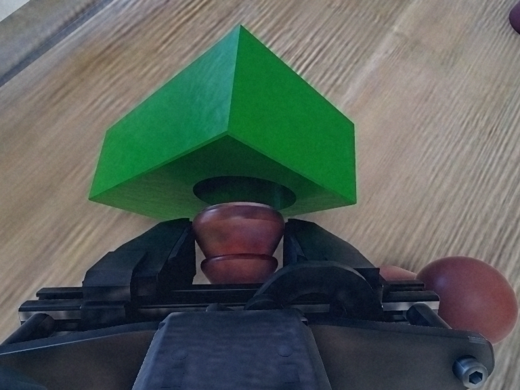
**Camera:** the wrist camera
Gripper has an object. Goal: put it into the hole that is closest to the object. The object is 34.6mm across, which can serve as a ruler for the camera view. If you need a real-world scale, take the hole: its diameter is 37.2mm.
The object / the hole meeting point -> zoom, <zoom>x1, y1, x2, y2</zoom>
<zoom>130, 150, 350, 370</zoom>
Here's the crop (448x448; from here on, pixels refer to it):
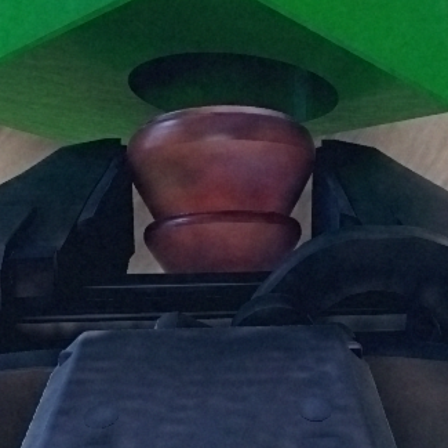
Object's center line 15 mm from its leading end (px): (222, 210)
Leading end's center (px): (221, 129)
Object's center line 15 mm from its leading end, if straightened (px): (213, 210)
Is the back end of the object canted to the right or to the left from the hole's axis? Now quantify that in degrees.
Right, 7 degrees
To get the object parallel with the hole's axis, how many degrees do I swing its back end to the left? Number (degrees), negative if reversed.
7
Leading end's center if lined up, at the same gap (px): (231, 118)
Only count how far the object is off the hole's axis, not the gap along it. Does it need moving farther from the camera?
No.
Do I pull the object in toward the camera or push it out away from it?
Pull it in toward the camera, 8 mm.
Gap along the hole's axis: 4 mm
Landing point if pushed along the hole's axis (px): (223, 107)
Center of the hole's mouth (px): (233, 94)
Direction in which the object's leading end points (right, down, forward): [-0.04, -0.94, 0.33]
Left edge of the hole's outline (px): (128, 84)
